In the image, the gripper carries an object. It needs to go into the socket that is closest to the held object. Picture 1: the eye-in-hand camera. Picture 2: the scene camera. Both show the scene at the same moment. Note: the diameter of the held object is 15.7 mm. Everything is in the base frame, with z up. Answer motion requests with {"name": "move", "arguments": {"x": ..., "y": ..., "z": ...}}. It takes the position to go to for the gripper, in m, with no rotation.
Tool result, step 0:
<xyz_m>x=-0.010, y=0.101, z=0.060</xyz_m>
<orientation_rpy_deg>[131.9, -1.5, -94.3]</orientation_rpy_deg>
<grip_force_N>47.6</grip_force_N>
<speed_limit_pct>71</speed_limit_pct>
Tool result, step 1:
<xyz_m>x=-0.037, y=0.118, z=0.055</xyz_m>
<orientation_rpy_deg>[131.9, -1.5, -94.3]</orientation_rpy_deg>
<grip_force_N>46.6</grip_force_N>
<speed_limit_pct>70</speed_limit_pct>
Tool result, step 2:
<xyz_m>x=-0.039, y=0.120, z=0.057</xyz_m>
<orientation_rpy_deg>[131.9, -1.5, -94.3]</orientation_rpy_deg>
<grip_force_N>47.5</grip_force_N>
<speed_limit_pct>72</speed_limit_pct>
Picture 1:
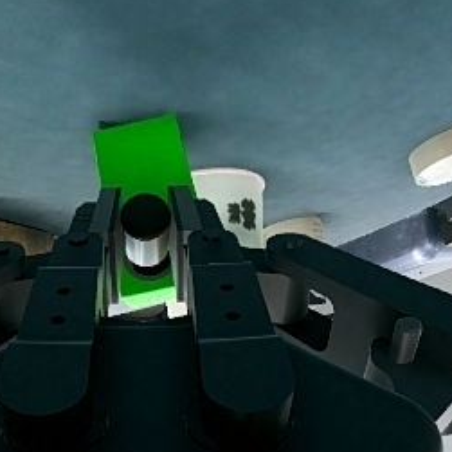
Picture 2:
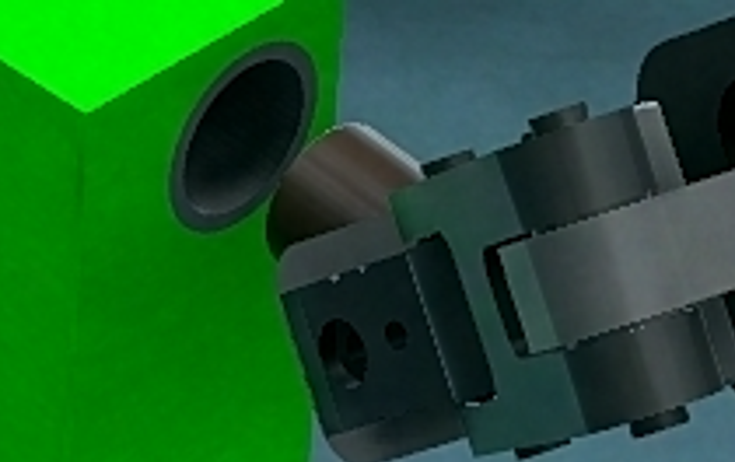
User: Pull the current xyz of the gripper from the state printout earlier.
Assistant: x=-0.039, y=0.120, z=0.057

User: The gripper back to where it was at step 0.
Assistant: {"name": "move", "arguments": {"x": -0.010, "y": 0.101, "z": 0.060}}
